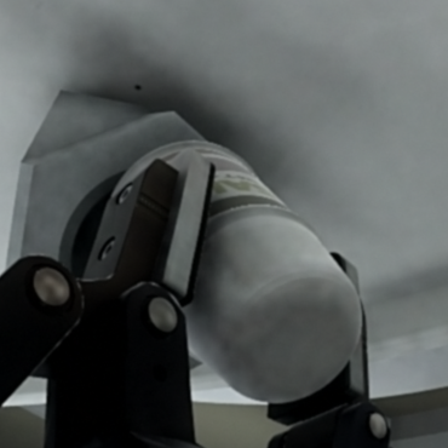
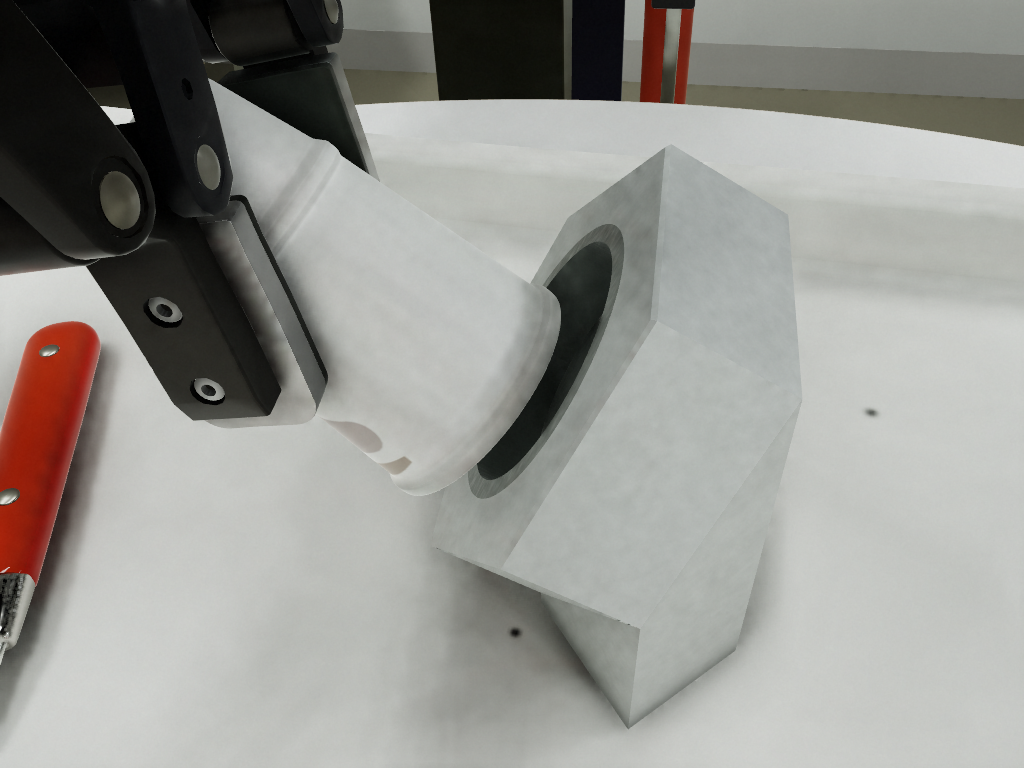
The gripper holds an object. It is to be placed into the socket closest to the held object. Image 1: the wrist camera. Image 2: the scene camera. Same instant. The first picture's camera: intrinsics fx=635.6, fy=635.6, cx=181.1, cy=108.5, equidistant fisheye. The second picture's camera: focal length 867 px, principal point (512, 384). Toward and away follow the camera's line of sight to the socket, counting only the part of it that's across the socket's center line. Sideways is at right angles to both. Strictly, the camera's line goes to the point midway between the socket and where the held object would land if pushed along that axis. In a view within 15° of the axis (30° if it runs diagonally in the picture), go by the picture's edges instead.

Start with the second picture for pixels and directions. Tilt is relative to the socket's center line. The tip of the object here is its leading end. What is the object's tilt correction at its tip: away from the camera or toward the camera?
The tip needs 8° toward the camera.

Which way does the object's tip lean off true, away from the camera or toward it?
Away

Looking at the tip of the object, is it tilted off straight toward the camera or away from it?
Away

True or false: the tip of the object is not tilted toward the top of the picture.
True

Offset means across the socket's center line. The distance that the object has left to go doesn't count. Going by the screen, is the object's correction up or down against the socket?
The correction is up on the screen.

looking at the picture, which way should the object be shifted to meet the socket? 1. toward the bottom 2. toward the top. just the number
2

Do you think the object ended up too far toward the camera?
No
